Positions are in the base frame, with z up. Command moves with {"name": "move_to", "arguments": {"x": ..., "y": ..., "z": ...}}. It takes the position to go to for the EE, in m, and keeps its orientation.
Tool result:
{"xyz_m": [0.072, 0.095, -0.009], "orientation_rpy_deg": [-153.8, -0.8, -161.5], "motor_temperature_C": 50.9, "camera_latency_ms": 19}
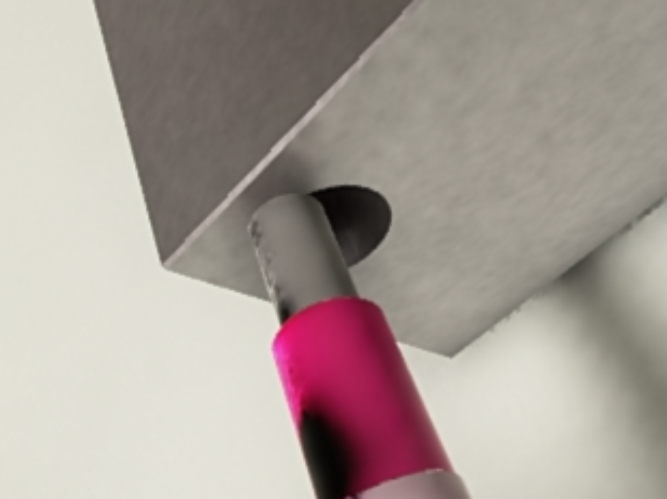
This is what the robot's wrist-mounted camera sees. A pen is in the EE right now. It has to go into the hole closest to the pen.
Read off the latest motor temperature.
50.9 C
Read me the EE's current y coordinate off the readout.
0.095 m
